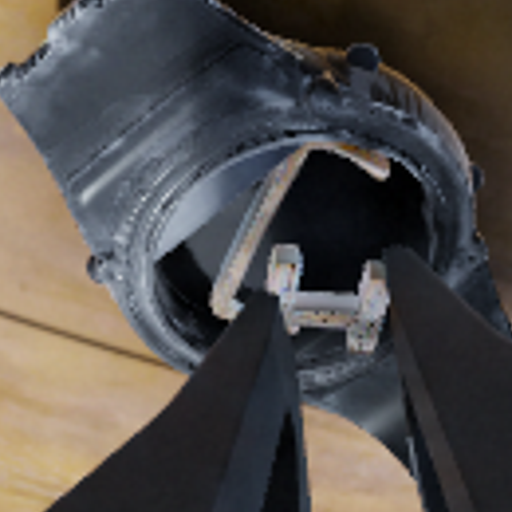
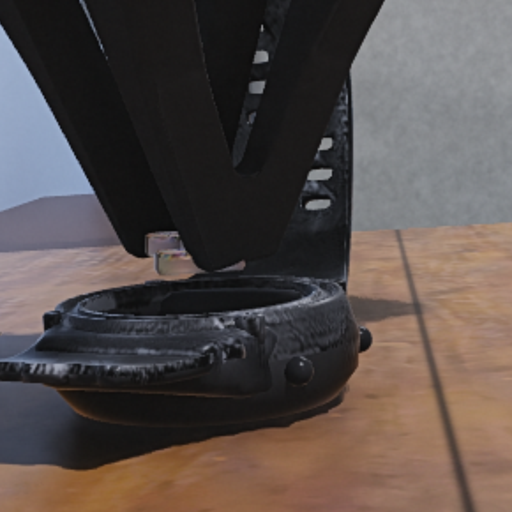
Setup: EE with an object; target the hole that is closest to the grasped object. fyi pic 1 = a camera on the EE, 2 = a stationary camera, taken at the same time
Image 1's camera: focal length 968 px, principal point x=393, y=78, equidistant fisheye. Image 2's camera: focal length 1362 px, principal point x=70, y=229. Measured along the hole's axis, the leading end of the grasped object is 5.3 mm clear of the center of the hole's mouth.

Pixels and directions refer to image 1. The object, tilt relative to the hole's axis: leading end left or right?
right
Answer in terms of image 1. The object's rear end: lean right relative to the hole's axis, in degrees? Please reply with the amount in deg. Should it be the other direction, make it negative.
-9
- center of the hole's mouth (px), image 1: x=301, y=266
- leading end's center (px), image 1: x=324, y=292
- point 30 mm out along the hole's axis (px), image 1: x=365, y=455
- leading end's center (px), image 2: x=189, y=262
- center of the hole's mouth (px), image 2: x=197, y=296
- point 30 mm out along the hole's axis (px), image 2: x=183, y=104
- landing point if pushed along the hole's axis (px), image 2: x=192, y=295
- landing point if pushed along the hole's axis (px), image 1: x=314, y=263
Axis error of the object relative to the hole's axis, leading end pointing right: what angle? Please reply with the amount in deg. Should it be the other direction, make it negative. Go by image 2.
-4
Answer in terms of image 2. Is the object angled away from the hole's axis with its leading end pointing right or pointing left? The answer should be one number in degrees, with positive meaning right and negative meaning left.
-4
